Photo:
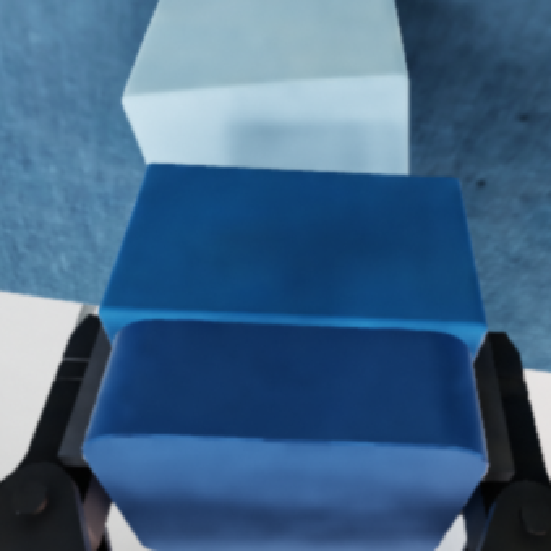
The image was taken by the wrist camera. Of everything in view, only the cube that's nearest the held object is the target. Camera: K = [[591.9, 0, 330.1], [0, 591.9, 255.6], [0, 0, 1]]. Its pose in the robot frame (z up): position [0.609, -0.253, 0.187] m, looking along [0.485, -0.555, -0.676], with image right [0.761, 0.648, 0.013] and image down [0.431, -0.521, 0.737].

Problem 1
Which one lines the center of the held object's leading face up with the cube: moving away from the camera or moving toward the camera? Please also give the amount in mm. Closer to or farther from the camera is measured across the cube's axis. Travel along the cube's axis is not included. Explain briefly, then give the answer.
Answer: Leading end at (302, 270), cube at (285, 203)
Gap along the axis ≈ 26.1 mm
Pushed straight on, it lands at (304, 196)
Its miss has a component of 7.8 px toward the camera
Scale that way ≈ 2.78 px/mm
Offset = 7.8 / 2.78 = 2.8 mm
Answer: away, 2.8 mm
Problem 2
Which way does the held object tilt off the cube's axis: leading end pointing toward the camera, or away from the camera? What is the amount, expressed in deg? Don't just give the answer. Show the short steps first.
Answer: Leading end at (302, 270)
50 mm back along its center line: (289, 482)
If it were straight, that would be at (297, 480)
The difference has a component of 2.8 px away from the camera
At about 2.2 px/mm, that's 2.8 / 2.2 = 1.3 mm
Its rear end leans asin(1.3 / 50) = 1° that way, so its leading end points toward the camera
Answer: toward, 1 degree
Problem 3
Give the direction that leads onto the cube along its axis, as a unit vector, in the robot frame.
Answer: [0.00, 0.00, -1.00]
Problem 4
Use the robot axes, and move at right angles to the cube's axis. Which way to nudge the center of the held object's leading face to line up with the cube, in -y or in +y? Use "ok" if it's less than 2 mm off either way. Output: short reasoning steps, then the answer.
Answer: Move right ≈ -4.9 mm, along [0.81, 0.59, 0.00]
Move away from the camera ≈ 2.8 mm, along [0.59, -0.81, 0.00]
y: -4.9 × 0.59 + 2.8 × -0.81 = -5.2 mm
Answer: -y
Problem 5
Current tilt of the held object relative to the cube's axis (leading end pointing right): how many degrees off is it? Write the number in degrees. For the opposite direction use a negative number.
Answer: 2
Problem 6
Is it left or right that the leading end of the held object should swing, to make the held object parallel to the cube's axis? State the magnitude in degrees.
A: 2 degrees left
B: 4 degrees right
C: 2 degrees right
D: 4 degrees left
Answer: A
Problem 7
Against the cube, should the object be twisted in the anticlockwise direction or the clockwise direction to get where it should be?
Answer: anticlockwise
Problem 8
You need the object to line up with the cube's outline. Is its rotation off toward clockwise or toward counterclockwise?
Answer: It's off toward clockwise.
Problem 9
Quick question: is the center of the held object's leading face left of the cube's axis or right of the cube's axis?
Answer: right
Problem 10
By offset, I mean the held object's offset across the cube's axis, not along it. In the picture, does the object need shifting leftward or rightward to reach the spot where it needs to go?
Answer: It needs shifting leftward.
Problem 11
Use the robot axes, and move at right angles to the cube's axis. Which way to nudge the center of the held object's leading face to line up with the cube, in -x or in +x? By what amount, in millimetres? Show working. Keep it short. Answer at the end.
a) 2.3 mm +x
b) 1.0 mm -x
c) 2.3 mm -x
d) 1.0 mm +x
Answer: Move right ≈ -4.9 mm, along [0.81, 0.59, 0.00]
Move away from the camera ≈ 2.8 mm, along [0.59, -0.81, 0.00]
x: -4.9 × 0.81 + 2.8 × 0.59 = -2.3 mm
Answer: c
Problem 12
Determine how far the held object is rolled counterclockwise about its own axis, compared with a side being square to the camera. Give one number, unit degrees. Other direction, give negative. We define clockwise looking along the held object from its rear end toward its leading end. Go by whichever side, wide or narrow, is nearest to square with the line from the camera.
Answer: 1
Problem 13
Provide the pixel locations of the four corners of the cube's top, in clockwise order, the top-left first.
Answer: (122, 103), (410, 79), (407, 277), (197, 291)
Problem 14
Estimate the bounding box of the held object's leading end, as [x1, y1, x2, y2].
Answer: [145, 161, 461, 347]
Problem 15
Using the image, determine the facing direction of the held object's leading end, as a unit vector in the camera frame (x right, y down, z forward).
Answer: [0.02, -0.75, 0.66]
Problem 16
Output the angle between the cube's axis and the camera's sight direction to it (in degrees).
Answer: 43 degrees
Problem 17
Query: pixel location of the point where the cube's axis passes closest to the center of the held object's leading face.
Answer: (281, 277)
